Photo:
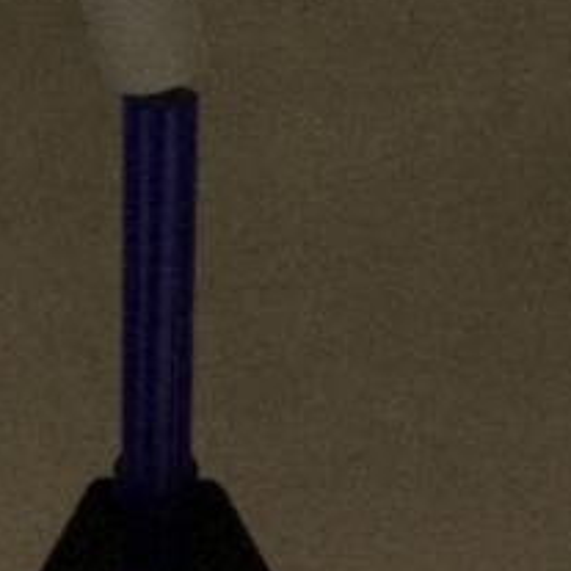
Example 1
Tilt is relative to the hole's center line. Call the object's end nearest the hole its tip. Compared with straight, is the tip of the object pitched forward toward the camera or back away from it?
The tip is pitched back away from the camera.
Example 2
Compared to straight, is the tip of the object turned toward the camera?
No
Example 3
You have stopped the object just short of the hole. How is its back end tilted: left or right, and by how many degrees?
Left, 15°
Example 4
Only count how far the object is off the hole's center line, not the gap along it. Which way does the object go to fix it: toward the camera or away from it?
Away from the camera, 1.5 mm.
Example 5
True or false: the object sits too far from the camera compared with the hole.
False
